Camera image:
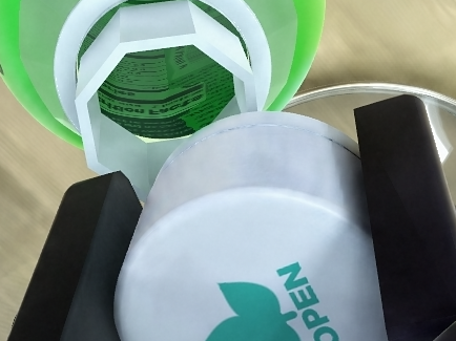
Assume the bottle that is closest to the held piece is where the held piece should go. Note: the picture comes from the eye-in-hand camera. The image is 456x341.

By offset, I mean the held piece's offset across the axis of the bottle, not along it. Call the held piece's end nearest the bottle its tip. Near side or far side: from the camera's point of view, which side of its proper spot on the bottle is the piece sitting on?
Far side
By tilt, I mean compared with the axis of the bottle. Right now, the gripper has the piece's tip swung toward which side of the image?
Right
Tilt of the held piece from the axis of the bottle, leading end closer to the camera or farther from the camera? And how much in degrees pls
3.5° farther
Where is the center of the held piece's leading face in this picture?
(272, 225)
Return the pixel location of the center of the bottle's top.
(171, 121)
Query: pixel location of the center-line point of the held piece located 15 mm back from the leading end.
(265, 294)
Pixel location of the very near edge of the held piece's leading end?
(249, 110)
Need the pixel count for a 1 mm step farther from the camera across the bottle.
7.1
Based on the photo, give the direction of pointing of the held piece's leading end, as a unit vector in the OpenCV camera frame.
[0.04, -0.38, 0.92]
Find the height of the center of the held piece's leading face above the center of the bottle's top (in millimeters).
15.0
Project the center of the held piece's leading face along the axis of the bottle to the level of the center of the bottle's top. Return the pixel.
(254, 170)
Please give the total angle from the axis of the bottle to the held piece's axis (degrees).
11.7
